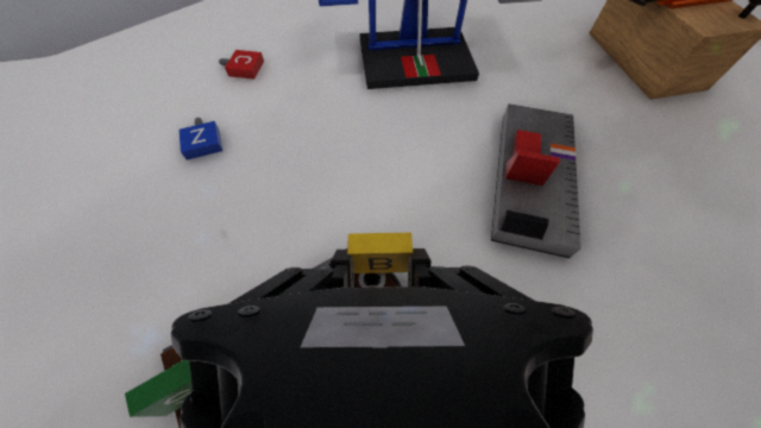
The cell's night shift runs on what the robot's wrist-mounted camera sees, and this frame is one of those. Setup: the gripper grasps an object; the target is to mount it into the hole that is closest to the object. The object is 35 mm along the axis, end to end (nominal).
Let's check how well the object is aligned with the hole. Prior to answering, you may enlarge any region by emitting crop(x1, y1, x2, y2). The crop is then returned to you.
crop(340, 190, 460, 310)
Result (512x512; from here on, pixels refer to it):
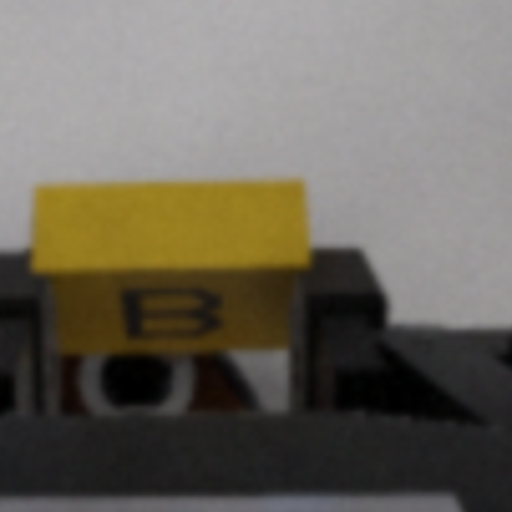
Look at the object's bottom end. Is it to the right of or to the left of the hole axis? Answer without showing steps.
Right
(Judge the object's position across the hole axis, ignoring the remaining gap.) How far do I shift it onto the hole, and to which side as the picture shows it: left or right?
4.4 mm to the left
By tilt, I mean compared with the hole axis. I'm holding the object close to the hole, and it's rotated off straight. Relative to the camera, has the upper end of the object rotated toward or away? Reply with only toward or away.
toward
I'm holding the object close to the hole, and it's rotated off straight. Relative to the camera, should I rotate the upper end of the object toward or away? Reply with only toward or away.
away
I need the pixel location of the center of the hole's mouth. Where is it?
x=137, y=378
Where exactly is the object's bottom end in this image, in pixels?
x=174, y=347
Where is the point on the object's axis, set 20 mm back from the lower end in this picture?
x=172, y=283
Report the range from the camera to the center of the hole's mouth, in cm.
17.5 cm
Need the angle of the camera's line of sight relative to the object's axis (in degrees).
19°
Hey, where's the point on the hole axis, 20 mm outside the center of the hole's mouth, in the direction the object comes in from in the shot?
x=134, y=314
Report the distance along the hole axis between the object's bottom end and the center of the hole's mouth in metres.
0.0093 m
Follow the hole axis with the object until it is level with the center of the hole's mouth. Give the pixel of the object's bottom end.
x=173, y=375
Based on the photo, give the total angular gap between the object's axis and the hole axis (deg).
2°
